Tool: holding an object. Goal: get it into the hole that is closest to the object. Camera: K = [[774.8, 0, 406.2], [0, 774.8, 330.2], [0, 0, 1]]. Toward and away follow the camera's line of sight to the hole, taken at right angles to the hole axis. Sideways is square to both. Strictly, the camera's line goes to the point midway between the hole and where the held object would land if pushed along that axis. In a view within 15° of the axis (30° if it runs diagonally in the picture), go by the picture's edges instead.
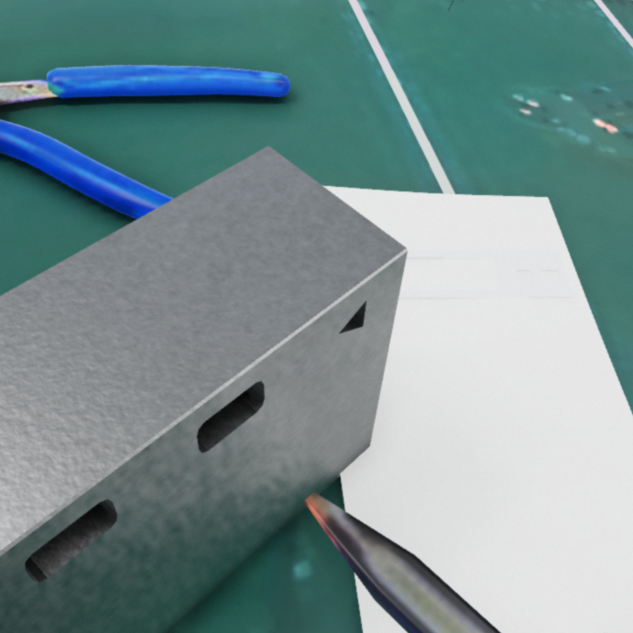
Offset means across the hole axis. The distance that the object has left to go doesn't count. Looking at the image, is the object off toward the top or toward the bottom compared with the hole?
It's off toward the bottom of the image.

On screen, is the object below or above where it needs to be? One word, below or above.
below

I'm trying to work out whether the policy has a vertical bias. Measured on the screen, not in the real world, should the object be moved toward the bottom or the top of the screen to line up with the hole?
Top

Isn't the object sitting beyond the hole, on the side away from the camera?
Yes
